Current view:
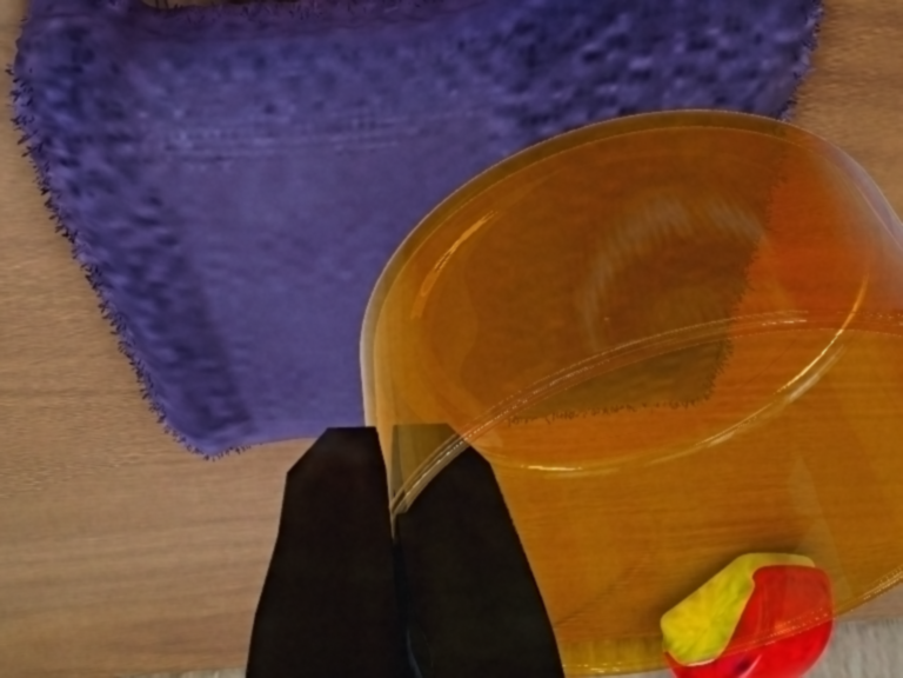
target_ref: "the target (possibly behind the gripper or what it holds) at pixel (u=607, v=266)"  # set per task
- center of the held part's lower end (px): (622, 316)
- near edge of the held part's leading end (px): (564, 125)
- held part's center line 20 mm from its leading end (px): (657, 421)
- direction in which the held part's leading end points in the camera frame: [-0.15, -0.75, 0.64]
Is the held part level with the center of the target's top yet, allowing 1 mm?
no
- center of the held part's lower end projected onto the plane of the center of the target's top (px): (609, 272)
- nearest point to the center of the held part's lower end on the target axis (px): (620, 310)
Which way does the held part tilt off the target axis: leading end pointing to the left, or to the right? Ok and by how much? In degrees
1.6 degrees left
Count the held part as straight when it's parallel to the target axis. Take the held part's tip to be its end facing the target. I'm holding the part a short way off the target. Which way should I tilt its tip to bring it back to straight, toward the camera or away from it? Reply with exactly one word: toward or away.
toward
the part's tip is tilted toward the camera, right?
no
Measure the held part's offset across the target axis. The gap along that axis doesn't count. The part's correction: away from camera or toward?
Toward the camera.
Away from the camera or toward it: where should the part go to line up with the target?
Toward it
